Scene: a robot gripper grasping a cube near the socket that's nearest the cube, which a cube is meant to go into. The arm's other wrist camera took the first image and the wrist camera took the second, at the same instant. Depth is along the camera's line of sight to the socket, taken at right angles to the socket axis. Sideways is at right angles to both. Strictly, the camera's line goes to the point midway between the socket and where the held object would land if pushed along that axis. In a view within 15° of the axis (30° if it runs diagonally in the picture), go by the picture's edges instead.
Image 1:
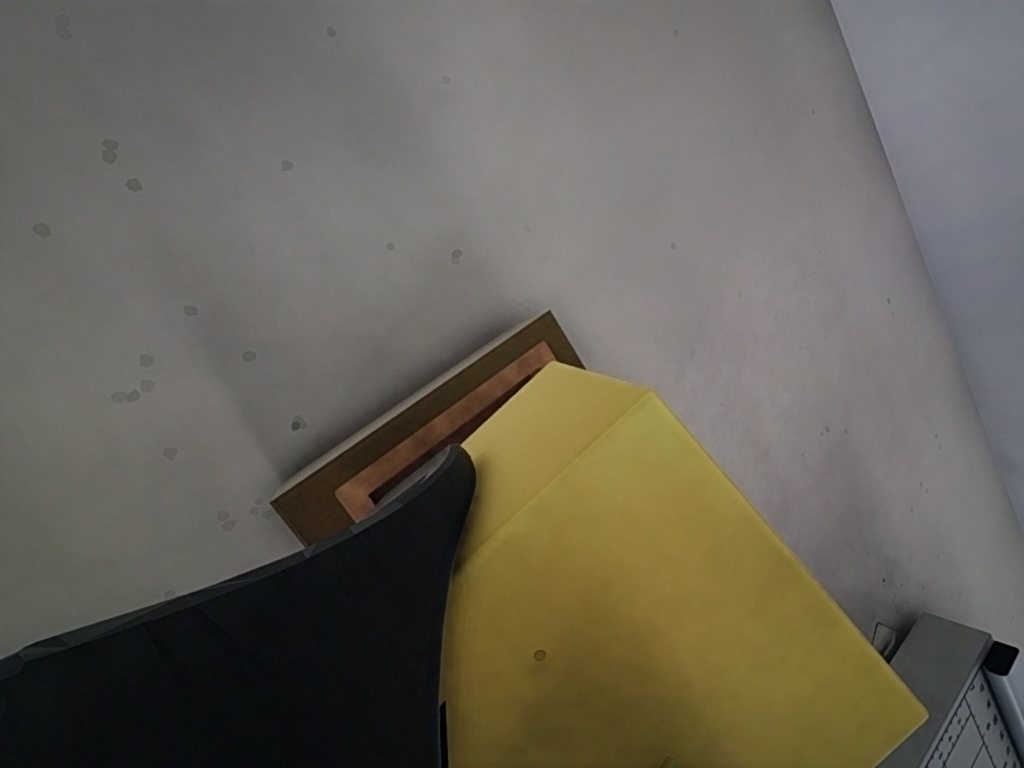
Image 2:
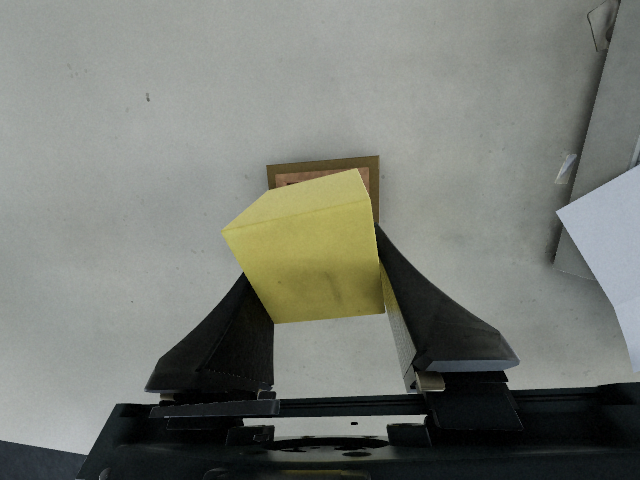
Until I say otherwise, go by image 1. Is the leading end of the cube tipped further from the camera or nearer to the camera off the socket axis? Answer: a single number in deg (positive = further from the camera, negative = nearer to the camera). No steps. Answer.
+10.0

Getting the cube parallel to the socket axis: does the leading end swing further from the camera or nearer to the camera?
Nearer

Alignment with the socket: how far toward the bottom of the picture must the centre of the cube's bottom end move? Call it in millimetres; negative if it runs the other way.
-0.9

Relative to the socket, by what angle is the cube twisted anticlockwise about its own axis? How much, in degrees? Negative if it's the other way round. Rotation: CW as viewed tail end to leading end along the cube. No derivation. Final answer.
+9.4

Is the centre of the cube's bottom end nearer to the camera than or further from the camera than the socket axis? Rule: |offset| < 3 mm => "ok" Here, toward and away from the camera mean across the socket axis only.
ok

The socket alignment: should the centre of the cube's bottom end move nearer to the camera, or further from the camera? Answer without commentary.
Further

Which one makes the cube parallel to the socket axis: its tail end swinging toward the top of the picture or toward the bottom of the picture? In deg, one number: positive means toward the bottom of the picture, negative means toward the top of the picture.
-17.0
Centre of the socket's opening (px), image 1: (519, 510)
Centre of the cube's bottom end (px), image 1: (543, 527)
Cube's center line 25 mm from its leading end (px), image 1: (565, 582)
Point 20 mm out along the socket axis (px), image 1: (551, 526)
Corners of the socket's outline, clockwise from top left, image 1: (366, 495), (540, 366), (638, 522), (495, 668)
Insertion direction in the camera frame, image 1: [-0.38, 0.06, 0.92]
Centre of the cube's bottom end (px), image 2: (321, 221)
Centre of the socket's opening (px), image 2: (323, 217)
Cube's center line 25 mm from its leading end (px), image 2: (318, 239)
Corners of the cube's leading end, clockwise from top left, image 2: (267, 190), (357, 167), (369, 248), (295, 260)
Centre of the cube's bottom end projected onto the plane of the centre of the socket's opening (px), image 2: (323, 219)
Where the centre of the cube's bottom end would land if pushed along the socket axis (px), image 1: (515, 512)
